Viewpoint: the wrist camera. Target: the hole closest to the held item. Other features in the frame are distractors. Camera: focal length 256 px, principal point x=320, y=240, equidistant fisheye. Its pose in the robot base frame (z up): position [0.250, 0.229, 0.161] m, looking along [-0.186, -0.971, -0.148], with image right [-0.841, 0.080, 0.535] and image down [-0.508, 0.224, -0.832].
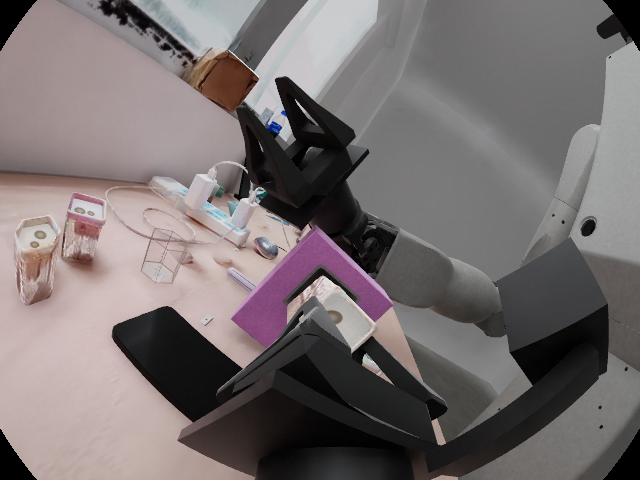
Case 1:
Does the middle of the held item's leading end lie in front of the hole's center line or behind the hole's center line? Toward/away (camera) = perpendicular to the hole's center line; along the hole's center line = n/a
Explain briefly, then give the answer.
Leading end at x=320, y=305, hole at x=321, y=300
Gap along the axis ≈ 26.3 mm
Pushed straight in, it lands at x=319, y=293
Its miss has a component of 7.6 px toward the viewer
Scale that way ≈ 1.04 px/mm
Offset = 7.6 / 1.04 = 7.3 mm
Answer: in front

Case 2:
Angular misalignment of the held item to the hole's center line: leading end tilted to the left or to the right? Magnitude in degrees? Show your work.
Leading end at x=320, y=305
10 mm back along its center line: x=322, y=310
If it were straight, that would be at x=320, y=311
The difference has a component of 2.3 px to the right
At about 1.35 px/mm, that's 2.3 / 1.35 = 1.7 mm
Its tail end leans asin(1.7 / 10) = 10° that way, so its leading end points to the left
Answer: 10° left

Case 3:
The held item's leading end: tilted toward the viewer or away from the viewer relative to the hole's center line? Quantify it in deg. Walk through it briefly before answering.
Leading end at x=320, y=305
10 mm back along its center line: x=322, y=310
If it were straight, that would be at x=320, y=311
The difference has a component of 1.2 px toward the viewer
At about 1.19 px/mm, that's 1.2 / 1.19 = 1.0 mm
Its tail end leans asin(1.0 / 10) = 6° that way, so its leading end points away from the viewer
Answer: 6° away

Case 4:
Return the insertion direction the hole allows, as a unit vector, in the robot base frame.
[-0.08, -1.00, 0.00]

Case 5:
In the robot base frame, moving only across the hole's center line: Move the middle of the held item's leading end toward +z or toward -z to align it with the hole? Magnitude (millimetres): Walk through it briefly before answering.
Move to the right ≈ 1.5 mm, along [-0.82, 0.06, 0.57]
Move away from the viewer ≈ 7.4 mm, along [-0.57, 0.04, -0.82]
z: 1.5 × 0.57 + 7.4 × -0.82 = -5.2 mm
Answer: 5.2 mm -z

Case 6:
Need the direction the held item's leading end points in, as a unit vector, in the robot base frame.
[0.01, -0.98, -0.18]

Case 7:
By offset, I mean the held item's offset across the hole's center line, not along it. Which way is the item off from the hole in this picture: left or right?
left

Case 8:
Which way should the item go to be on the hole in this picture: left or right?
right

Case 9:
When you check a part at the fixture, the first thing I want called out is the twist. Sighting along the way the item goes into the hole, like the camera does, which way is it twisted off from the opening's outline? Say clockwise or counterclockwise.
clockwise

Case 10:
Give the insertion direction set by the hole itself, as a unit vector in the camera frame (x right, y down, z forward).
[-0.01, -0.18, 0.98]

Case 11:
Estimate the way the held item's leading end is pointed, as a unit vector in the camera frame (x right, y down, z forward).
[-0.18, -0.08, 0.98]

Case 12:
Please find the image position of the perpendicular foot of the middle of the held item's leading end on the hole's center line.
x=322, y=314

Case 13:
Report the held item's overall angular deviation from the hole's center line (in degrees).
11
